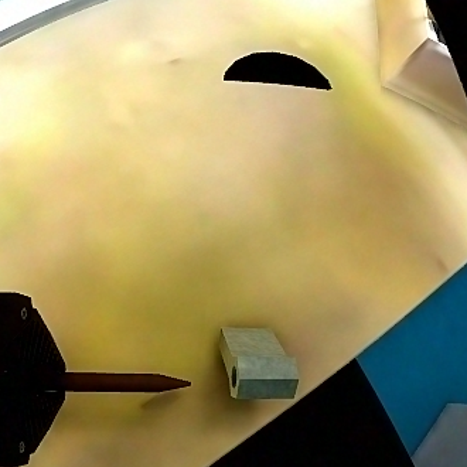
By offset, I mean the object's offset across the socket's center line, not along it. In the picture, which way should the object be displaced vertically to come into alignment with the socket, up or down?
Up
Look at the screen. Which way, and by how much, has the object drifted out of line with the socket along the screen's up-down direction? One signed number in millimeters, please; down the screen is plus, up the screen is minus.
+4 mm
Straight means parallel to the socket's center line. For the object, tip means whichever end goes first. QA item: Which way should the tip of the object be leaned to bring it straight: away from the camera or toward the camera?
The tip should be leaned 4° toward the camera.
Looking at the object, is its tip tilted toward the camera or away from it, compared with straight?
away
